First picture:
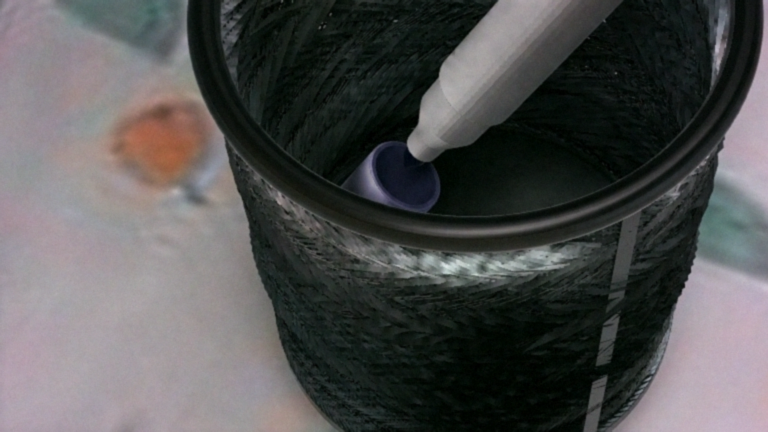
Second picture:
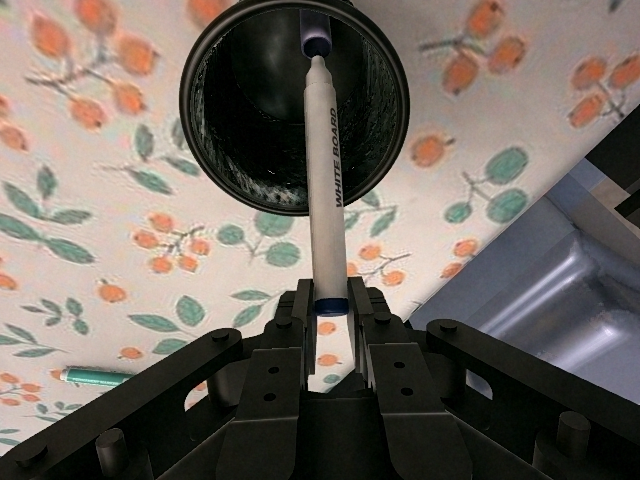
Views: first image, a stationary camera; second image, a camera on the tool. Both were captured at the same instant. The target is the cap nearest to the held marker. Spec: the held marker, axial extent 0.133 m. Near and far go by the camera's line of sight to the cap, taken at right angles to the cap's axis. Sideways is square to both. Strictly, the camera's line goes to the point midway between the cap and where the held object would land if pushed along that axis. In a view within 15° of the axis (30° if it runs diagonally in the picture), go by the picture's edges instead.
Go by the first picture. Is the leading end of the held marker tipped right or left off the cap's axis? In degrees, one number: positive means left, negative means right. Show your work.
Leading end at (406, 163)
30 mm back along its center line: (486, 78)
If it were straight, that would be at (489, 77)
The difference has a component of 1.2 px left
At about 5.57 px/mm, that's 1.2 / 5.57 = 0.2 mm
Its tail end leans asin(0.2 / 30) = 0° that way
So: 0
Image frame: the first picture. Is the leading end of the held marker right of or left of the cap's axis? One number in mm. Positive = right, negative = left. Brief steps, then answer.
Leading end at (406, 163), cap at (405, 175)
Gap along the axis ≈ 3.5 mm
Pushed straight in, it lands at (397, 173)
Its miss has a component of 7.3 px left
Scale that way ≈ 5.15 px/mm
Offset = 7.3 / 5.15 = 1.4 mm
So: -1.4
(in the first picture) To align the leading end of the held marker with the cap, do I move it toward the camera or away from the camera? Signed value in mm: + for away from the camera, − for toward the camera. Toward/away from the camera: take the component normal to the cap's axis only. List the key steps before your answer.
The first picture: leading end at (406, 163), cap at (405, 175)
The second picture: leading end at (317, 51), cap at (316, 48)
Let g be the gap along the axis, d the offset away from the first picture's camera, and s the offset to the right in the first picture
s ≈ -1.4 mm
In the first picture it looks 1.7 mm out along the axis: 0.71 g + 0.7 d = 1.7
In the second picture it looks 0.1 mm across the axis (right is positive): 0.72 d - 0.69 s = 0.1
Solving: g = 3.6 mm, d = -1.2 mm
So: 1.2
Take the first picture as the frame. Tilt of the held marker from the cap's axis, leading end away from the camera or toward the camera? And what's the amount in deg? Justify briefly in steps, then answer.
Leading end at (406, 163)
30 mm back along its center line: (486, 78)
If it were straight, that would be at (489, 77)
The difference has a component of 2.8 px toward the camera
At about 3.61 px/mm, that's 2.8 / 3.61 = 0.8 mm
Its tail end leans asin(0.8 / 30) = 2° that way, so its leading end points away from the camera
So: away, 2 degrees
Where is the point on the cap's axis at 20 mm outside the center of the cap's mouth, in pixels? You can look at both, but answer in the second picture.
(319, 80)
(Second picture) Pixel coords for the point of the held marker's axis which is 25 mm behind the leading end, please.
(319, 91)
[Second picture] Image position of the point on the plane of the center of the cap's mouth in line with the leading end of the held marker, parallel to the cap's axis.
(316, 45)
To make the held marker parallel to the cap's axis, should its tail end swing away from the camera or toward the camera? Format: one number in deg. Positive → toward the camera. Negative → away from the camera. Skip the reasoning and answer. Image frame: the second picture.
-1
